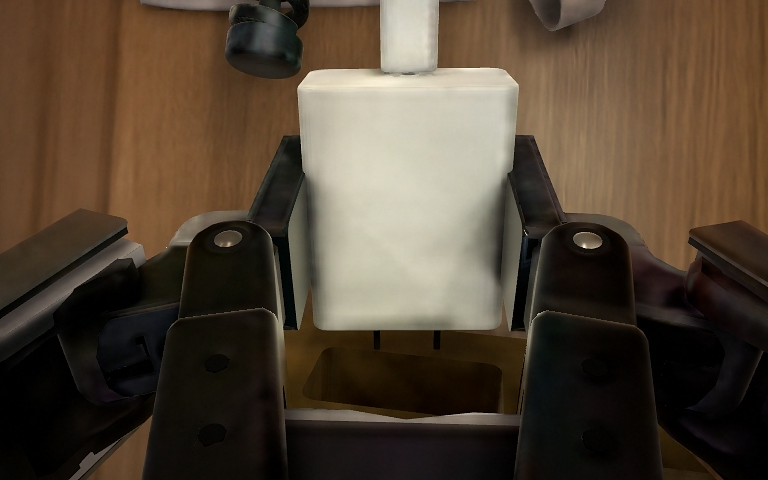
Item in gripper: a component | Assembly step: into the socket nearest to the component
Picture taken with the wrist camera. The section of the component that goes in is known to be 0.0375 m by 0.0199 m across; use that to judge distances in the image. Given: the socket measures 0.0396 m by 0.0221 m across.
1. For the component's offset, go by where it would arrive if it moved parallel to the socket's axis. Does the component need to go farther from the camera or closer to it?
Closer to the camera, by 7.8 mm.
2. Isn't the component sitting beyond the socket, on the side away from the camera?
Yes
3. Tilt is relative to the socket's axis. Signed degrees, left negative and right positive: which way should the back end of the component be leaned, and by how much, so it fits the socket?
+3°
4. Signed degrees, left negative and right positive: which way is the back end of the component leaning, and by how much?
-3°
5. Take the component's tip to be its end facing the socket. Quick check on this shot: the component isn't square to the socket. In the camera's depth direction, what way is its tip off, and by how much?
Away from the camera, 6°
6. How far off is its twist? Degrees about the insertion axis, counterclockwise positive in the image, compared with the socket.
+8
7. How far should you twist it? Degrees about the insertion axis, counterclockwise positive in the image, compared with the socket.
-8
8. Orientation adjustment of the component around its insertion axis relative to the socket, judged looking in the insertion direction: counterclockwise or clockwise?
clockwise
